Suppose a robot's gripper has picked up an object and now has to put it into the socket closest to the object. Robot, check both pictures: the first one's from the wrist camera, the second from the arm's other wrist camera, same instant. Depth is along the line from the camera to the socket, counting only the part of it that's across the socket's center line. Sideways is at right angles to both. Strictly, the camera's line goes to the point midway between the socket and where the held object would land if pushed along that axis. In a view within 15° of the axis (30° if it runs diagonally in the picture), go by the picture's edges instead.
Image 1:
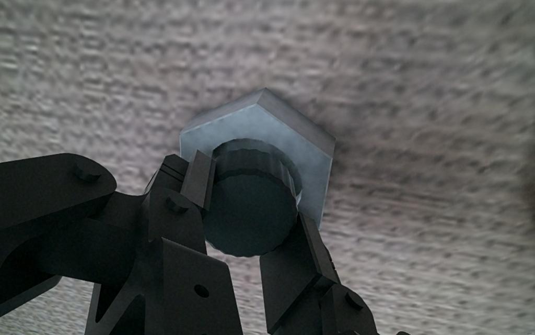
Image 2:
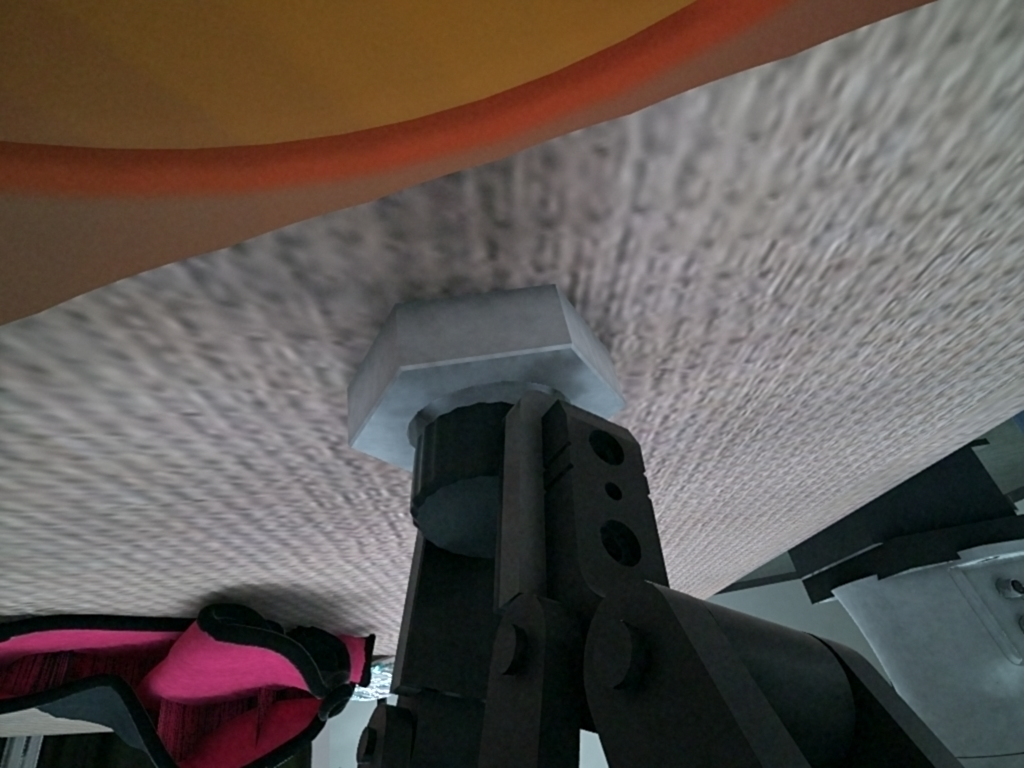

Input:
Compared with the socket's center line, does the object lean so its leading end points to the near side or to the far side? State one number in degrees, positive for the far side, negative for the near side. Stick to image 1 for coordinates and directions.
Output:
11
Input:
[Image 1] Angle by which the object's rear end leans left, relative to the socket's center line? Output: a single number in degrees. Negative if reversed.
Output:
-11
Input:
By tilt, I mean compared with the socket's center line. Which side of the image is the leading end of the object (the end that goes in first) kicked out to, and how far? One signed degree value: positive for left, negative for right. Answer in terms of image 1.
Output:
11°
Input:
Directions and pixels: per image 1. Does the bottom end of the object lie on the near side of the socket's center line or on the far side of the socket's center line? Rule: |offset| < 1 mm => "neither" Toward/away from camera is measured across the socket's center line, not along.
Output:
neither
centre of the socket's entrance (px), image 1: [251, 183]
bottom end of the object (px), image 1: [246, 193]
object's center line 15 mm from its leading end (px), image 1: [246, 217]
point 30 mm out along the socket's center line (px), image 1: [226, 241]
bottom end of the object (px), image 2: [493, 454]
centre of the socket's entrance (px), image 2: [491, 426]
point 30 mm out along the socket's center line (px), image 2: [516, 573]
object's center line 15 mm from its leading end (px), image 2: [494, 520]
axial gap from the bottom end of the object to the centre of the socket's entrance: 6.3 mm
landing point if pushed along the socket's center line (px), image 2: [488, 427]
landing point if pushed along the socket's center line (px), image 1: [251, 182]
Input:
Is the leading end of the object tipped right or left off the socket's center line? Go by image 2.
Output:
right
